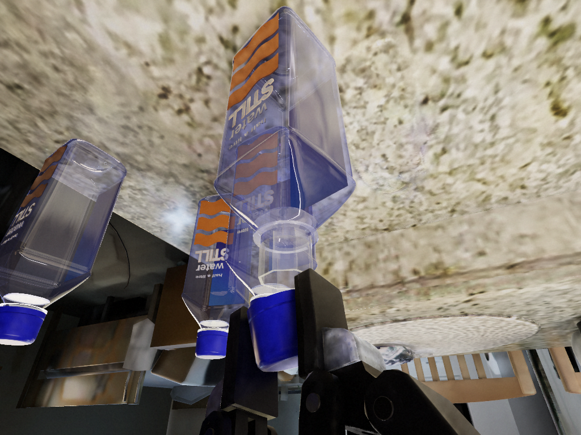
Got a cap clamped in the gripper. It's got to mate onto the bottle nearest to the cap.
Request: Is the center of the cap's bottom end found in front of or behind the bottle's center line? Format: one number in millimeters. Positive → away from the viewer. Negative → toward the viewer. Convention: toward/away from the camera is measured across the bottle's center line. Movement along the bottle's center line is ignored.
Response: -5.2
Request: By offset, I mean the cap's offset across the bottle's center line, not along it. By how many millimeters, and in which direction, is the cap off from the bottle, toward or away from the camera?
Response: 5.2 mm toward the camera
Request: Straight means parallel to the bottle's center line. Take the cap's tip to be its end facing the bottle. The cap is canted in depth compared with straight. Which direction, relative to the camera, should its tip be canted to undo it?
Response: Toward the camera
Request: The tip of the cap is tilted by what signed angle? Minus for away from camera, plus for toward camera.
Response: -2°
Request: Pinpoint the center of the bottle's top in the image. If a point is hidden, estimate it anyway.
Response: [286, 280]
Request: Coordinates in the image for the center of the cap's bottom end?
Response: [284, 304]
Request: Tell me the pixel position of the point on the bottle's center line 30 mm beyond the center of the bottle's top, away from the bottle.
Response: [286, 351]
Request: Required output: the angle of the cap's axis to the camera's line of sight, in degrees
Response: 72°
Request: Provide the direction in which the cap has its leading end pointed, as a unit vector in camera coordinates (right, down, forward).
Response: [-0.24, -0.80, 0.55]
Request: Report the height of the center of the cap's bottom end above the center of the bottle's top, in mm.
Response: 12.9 mm
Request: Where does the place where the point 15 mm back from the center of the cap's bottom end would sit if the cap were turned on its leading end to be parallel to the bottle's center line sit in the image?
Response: [284, 343]
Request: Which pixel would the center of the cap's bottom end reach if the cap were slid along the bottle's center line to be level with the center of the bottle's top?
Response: [284, 275]
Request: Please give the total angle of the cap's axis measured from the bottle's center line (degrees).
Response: 13°
